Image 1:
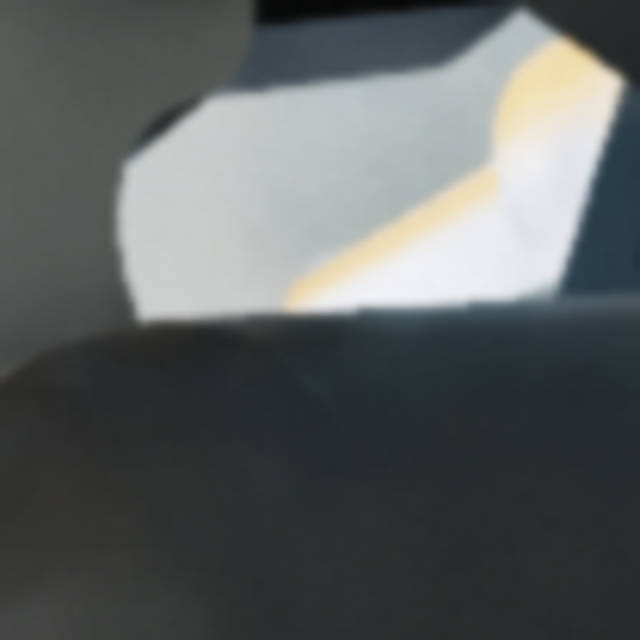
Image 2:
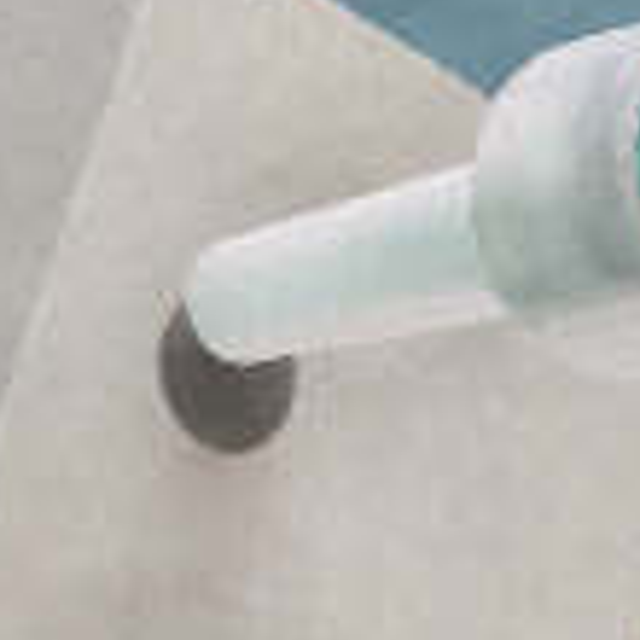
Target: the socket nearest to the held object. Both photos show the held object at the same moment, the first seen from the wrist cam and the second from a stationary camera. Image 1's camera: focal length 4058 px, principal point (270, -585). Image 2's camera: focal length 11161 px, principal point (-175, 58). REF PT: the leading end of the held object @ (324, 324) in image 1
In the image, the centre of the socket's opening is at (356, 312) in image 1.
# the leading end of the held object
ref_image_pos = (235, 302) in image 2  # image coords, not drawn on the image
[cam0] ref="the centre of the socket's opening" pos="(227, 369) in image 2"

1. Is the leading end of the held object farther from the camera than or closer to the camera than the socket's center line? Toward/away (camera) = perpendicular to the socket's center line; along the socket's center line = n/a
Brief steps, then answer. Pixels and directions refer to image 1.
Image 1: leading end at (324, 324), socket at (356, 312)
Image 2: leading end at (235, 302), socket at (227, 369)
Let g be the gap along the axis, d the offset away from image 1's camera, and s the offset downward in image 1
s ≈ -0.4 mm
In image 1 it looks -2.0 mm out along the axis: 0.61 g + 0.79 d = -2.0
In image 2 it looks -3.1 mm across the axis (down is positive): 1.0 d - 0.09 s = -3.1
Solving: g = 0.8 mm, d = -3.1 mm
Final answer: closer

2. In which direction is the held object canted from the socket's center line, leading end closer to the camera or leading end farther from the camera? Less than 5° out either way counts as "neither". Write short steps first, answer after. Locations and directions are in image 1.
If it were straight, the held object would be seen about 37° from end-on
It's seen about 36° from end-on
Its tail end leans 37 - 36 = 1° closer to the camera, so its leading end points farther from the camera
Final answer: neither
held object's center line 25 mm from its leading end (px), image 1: (558, 204)
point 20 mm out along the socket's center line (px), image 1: (539, 207)
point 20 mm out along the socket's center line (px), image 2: (480, 318)
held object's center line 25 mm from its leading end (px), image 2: (540, 227)
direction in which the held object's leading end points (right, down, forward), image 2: [-0.54, 0.16, 0.83]
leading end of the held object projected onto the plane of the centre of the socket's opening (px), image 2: (225, 304)
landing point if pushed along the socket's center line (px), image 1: (317, 328)

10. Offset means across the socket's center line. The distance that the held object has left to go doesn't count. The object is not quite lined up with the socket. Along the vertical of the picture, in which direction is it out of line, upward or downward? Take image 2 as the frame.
Upward

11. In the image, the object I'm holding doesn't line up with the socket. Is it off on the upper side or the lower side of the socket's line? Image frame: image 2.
upper
